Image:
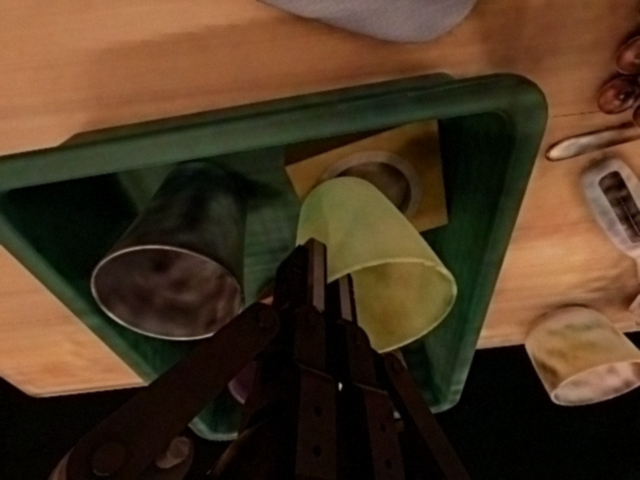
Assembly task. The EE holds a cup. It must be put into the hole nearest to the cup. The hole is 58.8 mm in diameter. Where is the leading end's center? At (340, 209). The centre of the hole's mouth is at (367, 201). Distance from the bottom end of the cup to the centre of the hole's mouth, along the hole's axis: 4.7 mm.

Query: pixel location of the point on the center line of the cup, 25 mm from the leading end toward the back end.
(349, 235)
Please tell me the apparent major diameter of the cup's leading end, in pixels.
80
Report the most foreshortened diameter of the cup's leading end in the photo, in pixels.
61
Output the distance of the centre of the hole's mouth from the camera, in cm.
22.3 cm
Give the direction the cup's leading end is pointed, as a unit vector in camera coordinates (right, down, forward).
[-0.16, -0.68, 0.71]
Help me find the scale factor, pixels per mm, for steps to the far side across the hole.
1.2
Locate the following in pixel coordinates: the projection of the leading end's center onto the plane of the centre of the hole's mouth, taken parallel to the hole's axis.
(339, 205)
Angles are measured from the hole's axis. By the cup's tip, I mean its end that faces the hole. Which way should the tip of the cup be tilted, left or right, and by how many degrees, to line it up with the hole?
Right, 4.1 degrees
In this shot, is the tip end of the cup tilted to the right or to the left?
It's tilted to the left.
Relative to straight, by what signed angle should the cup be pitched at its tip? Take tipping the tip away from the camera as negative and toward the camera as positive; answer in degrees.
-4.7°
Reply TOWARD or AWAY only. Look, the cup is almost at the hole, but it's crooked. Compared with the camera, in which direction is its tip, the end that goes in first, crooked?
TOWARD
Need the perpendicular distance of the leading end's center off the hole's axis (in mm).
18.3
